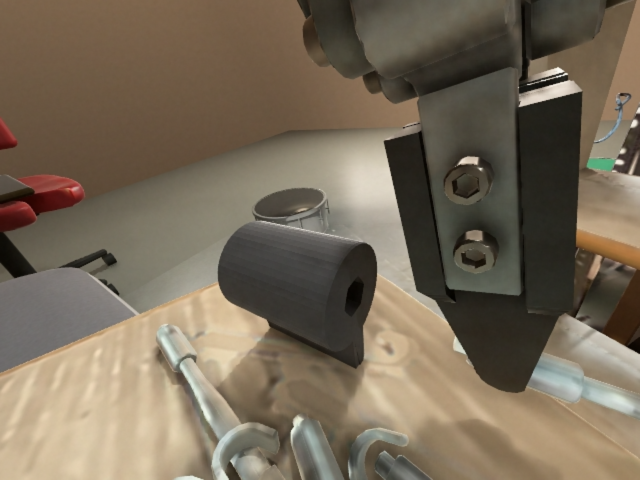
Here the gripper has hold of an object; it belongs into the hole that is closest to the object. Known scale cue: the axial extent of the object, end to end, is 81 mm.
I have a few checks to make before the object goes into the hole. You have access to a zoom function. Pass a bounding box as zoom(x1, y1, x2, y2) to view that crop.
zoom(260, 120, 620, 480)
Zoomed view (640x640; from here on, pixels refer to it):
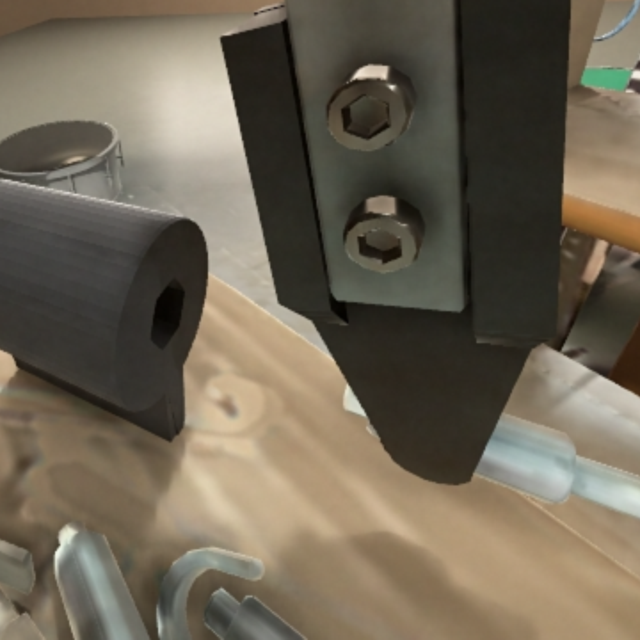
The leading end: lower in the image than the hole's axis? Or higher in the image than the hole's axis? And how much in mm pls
2.7 mm lower
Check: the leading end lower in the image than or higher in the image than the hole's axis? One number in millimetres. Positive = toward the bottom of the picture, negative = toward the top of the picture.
2.7
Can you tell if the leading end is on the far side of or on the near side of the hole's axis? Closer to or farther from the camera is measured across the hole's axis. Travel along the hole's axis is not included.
Far side
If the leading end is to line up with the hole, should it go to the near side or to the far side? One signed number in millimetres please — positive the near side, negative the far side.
8.9
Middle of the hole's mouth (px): (168, 314)
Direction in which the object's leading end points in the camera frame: [-0.81, -0.17, 0.56]
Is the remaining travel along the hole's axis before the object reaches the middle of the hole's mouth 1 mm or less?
No
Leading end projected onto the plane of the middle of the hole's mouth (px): (183, 336)
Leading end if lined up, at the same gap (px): (345, 372)
